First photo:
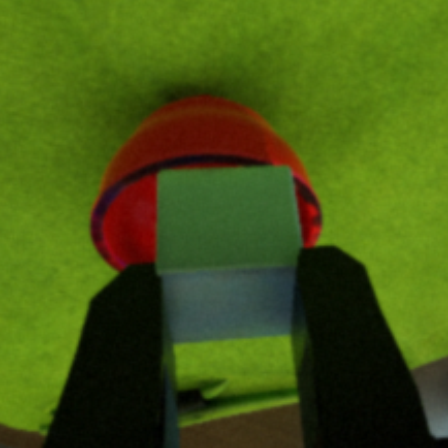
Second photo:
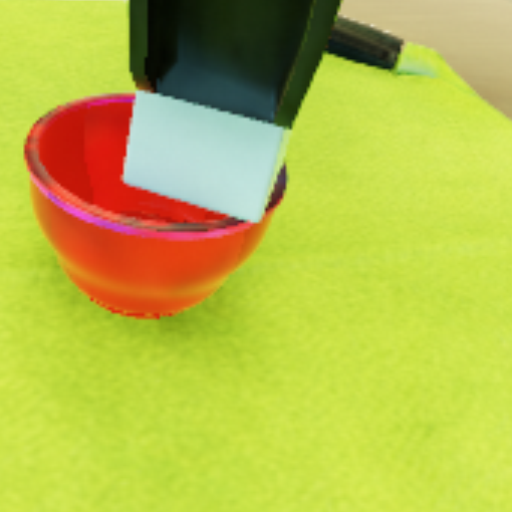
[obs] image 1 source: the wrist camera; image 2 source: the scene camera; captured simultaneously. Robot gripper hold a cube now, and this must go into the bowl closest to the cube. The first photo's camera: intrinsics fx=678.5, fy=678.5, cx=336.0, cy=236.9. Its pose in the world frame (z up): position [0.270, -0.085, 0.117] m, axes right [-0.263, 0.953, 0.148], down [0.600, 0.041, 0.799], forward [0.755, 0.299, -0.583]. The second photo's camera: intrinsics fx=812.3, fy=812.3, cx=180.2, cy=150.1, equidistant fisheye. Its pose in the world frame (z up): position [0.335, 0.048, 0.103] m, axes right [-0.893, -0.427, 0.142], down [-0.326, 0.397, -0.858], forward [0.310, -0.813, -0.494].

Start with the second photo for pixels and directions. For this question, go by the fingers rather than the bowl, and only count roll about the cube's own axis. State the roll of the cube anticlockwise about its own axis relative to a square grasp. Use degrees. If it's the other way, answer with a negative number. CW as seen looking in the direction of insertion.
-1
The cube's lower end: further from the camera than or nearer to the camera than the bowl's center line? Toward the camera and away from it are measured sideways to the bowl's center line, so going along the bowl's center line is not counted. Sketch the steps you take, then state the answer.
The second photo: leading end at (207, 170), bowl at (157, 151)
The first photo: leading end at (226, 206), bowl at (210, 234)
Let g be the gap along the axis, d the offset away from the second photo's camera, and s the offset to the right in the second photo
s ≈ 9.1 mm
In the second photo it looks -2.0 mm out along the axis: 0.87 g + 0.5 d - 0.02 s = -2.0
In the first photo it looks 3.4 mm across the axis (right is positive): -0.98 d - 0.21 s = 3.4
Solving: g = 1.0 mm, d = -5.4 mm
So: nearer
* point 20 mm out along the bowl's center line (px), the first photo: (214, 317)
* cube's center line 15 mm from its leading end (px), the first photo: (230, 268)
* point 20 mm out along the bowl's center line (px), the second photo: (173, 48)
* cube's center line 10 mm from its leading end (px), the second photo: (218, 120)
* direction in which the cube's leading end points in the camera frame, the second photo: [-0.17, 0.85, 0.50]
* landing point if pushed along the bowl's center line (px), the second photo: (206, 176)
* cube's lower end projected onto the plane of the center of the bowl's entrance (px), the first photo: (226, 202)
